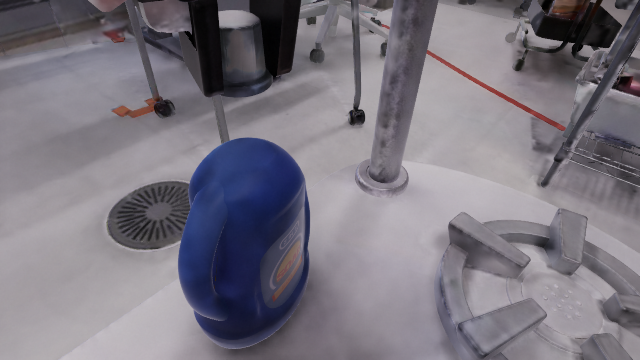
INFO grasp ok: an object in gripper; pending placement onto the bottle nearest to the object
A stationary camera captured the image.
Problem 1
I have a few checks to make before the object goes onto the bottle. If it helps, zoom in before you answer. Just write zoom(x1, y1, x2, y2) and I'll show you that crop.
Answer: zoom(110, 30, 330, 250)
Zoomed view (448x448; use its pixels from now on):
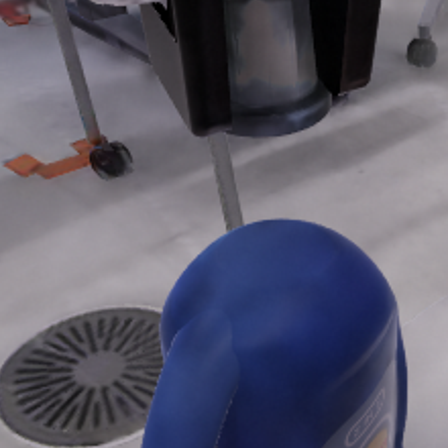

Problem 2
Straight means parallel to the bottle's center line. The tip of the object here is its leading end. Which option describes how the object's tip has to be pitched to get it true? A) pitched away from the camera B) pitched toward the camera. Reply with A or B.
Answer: B

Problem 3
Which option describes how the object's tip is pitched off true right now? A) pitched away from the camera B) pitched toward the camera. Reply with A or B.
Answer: A

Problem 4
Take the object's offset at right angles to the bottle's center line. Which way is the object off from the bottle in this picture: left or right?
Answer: right

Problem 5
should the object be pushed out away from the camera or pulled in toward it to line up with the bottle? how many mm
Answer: pulled in toward the camera, 16.7 mm

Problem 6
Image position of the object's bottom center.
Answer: [263, 105]

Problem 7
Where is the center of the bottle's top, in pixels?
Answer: [273, 251]

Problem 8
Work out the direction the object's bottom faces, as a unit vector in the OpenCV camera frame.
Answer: [-0.06, 0.74, 0.68]

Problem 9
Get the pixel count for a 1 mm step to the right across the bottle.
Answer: 5.2

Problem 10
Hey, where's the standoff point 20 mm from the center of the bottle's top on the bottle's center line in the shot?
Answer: [263, 160]

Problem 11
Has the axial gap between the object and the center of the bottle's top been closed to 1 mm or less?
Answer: No

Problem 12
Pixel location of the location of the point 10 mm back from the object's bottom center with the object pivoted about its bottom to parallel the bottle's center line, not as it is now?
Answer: [258, 54]

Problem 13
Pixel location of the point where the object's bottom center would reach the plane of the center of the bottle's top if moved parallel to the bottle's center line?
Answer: [274, 205]
